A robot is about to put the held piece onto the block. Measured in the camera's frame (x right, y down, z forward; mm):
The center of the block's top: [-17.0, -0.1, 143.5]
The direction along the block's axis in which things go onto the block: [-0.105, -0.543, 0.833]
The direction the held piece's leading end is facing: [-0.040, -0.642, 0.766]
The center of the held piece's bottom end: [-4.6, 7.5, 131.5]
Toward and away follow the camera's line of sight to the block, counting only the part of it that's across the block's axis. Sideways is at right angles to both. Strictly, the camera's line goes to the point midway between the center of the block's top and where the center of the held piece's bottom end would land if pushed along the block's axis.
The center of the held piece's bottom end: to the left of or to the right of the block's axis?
Right

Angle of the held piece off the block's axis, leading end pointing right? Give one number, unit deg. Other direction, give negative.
3.8

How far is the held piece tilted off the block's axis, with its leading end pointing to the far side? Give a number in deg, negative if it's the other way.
-6.8
